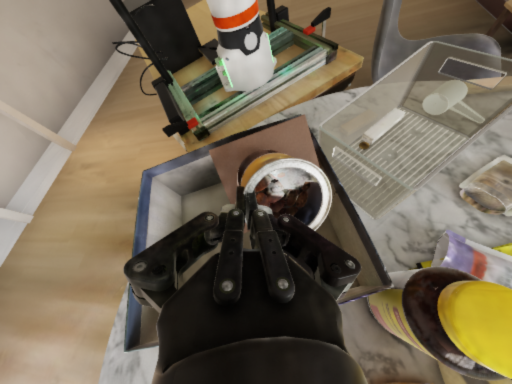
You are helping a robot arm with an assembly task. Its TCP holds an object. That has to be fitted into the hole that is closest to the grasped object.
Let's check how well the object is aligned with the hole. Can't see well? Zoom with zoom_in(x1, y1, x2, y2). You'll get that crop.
zoom_in(190, 110, 310, 230)
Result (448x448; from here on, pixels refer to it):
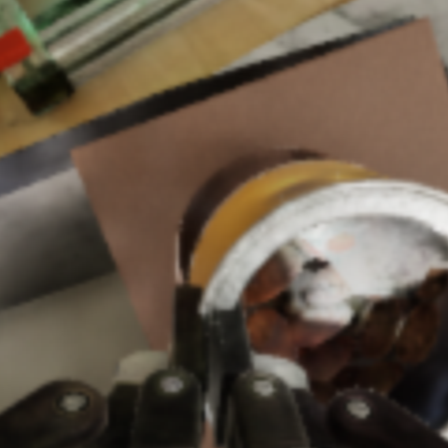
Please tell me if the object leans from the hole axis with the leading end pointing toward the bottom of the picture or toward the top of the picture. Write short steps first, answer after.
Leading end at (314, 286)
50 mm back along its center line: (358, 339)
If it were straight, that would be at (343, 320)
The difference has a component of 19.6 px toward the bottom of the picture
At about 3.67 px/mm, that's 19.6 / 3.67 = 5.3 mm
Its tail end leans asin(5.3 / 50) = 6° that way, so its leading end points toward the top of the picture
Answer: Up
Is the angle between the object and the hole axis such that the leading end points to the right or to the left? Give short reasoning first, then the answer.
Leading end at (314, 286)
50 mm back along its center line: (358, 339)
If it were straight, that would be at (343, 320)
The difference has a component of 16.1 px to the right
At about 3.75 px/mm, that's 16.1 / 3.75 = 4.3 mm
Its tail end leans asin(4.3 / 50) = 5° that way, so its leading end points to the left
Answer: Left
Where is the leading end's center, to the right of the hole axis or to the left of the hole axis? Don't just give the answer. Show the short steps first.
Leading end at (314, 286), hole at (287, 260)
Gap along the axis ≈ 35.5 mm
Pushed straight in, it lands at (299, 269)
Its miss has a component of 13.1 px to the right
Scale that way ≈ 2.58 px/mm
Offset = 13.1 / 2.58 = 5.1 mm
Answer: Right
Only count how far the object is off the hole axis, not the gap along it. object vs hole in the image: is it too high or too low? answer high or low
low
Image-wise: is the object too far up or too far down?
Too far down
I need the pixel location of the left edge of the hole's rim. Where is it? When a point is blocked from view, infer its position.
(174, 260)
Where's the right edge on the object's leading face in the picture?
(434, 282)
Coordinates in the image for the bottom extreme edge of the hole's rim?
(285, 367)
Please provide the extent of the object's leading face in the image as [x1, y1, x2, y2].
[187, 159, 434, 400]
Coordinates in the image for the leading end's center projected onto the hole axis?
(299, 275)
